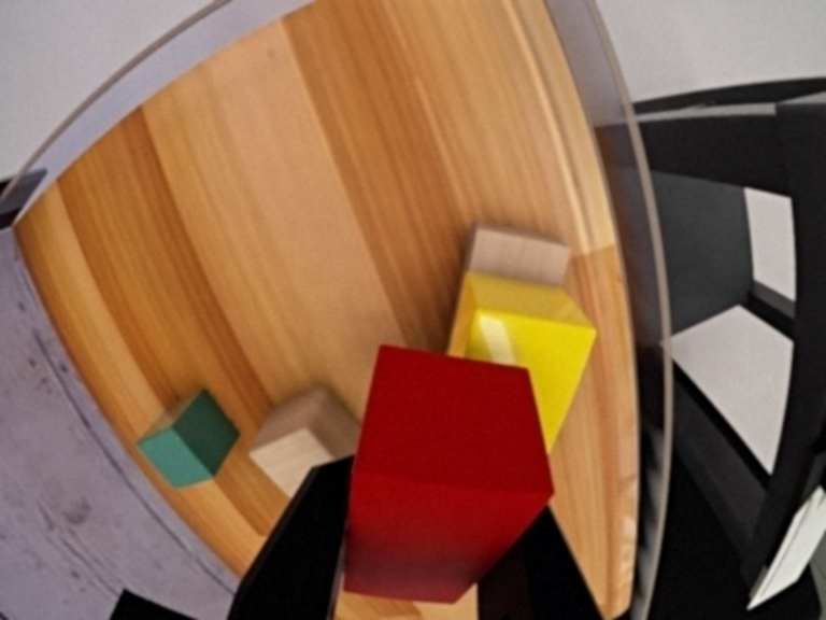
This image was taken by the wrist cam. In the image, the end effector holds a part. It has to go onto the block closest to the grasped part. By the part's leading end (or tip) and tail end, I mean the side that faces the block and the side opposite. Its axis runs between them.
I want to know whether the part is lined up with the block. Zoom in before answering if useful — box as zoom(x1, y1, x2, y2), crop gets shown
zoom(210, 130, 700, 620)
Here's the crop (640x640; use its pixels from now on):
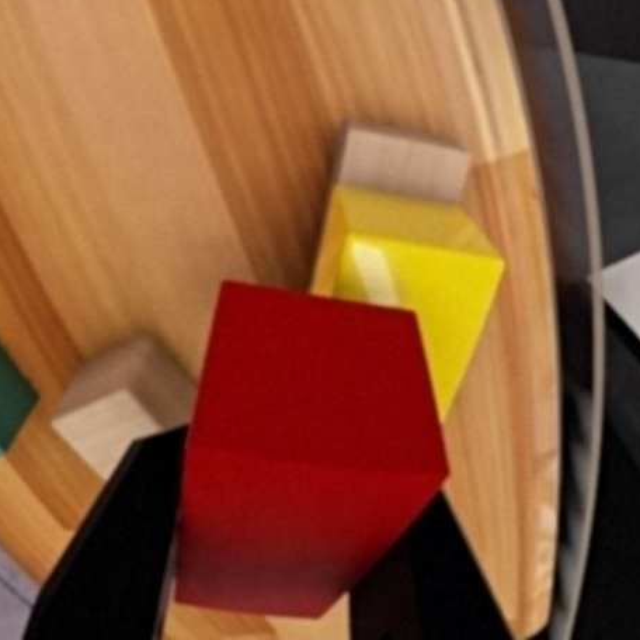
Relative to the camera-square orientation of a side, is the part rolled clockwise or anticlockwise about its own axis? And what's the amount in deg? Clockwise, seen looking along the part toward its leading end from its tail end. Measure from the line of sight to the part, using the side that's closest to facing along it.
Clockwise, 9°
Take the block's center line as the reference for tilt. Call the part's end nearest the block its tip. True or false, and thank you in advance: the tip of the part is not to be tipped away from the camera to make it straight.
False
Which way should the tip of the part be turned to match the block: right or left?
Left
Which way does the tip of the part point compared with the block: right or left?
Right
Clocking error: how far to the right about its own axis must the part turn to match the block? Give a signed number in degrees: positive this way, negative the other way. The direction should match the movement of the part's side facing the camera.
-1
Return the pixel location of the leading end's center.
[283, 419]
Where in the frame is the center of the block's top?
[385, 392]
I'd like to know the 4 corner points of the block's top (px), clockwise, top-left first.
[345, 232], [509, 260], [409, 498], [281, 487]
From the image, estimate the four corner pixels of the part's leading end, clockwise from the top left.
[220, 278], [419, 310], [323, 503], [192, 485]
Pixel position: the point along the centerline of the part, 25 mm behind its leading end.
[276, 545]
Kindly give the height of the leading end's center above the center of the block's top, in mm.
7.9 mm
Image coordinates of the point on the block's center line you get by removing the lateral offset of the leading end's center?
[391, 418]
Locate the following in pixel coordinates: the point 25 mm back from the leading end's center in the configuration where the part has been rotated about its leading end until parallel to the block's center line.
[278, 529]
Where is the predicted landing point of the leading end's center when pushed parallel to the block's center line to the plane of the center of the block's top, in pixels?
[284, 392]
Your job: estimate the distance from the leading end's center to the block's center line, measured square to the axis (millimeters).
19.6 mm
